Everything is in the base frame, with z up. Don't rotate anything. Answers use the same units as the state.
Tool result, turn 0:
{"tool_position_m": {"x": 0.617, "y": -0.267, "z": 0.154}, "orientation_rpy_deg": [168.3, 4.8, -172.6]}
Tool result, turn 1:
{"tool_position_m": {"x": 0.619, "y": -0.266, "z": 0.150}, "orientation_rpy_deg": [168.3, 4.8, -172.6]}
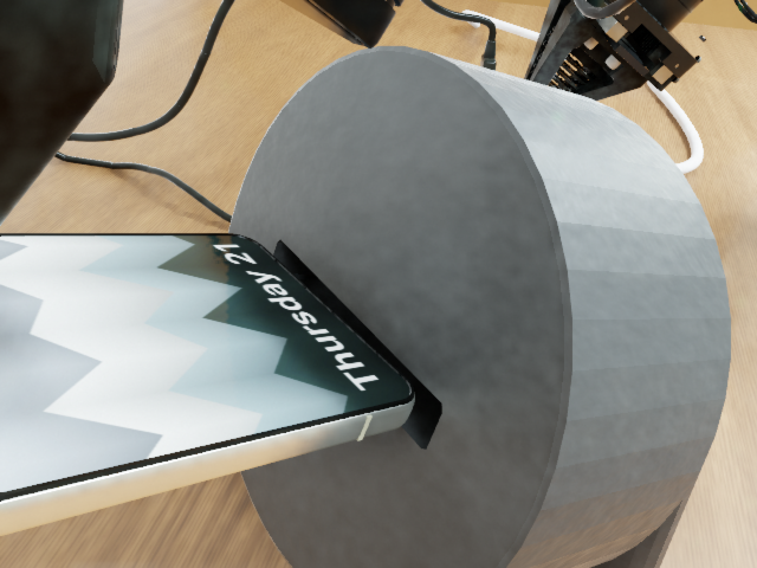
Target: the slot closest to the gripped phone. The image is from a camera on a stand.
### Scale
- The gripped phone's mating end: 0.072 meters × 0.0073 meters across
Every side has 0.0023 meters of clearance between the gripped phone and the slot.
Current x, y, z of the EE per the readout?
{"x": 0.619, "y": -0.266, "z": 0.150}
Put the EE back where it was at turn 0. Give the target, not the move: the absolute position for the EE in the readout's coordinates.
{"x": 0.617, "y": -0.267, "z": 0.154}
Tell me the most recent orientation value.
[168.3, 4.8, -172.6]
